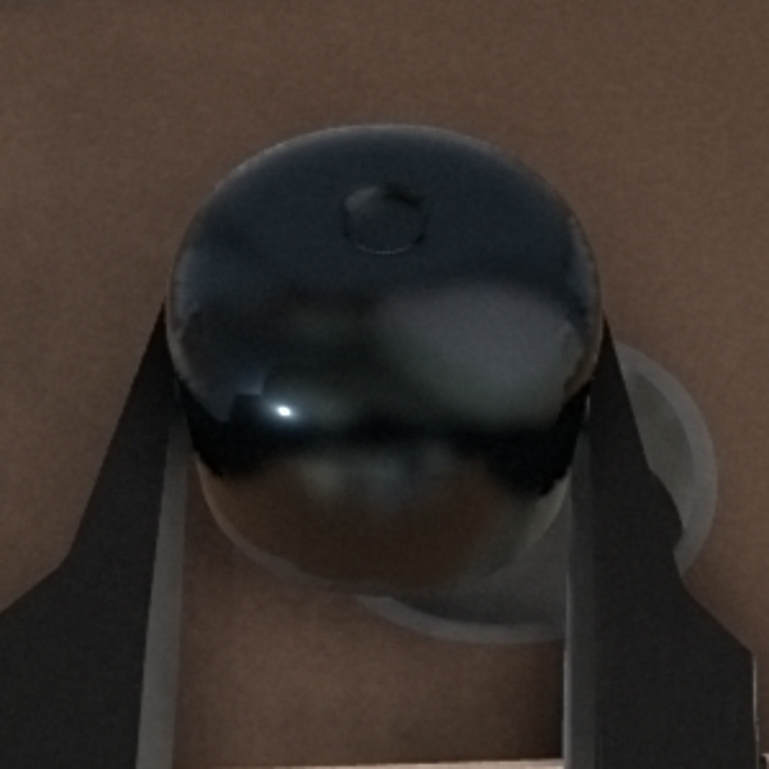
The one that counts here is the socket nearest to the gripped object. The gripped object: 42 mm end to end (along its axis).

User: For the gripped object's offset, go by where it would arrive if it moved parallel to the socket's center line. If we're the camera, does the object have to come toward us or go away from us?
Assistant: toward us

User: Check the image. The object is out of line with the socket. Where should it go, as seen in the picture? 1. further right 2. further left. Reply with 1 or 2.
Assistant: 1

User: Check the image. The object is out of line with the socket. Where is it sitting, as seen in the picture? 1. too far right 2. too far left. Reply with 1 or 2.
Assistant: 2

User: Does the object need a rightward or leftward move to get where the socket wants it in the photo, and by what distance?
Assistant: Rightward, 12 mm

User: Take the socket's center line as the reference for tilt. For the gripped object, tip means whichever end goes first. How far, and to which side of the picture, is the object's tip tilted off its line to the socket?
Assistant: 8° to the left

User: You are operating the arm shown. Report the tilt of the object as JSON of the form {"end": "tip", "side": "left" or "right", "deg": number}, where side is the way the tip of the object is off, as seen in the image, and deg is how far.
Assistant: {"end": "tip", "side": "left", "deg": 8}

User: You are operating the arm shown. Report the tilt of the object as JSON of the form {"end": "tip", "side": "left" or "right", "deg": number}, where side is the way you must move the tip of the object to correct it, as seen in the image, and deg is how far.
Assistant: {"end": "tip", "side": "right", "deg": 8}
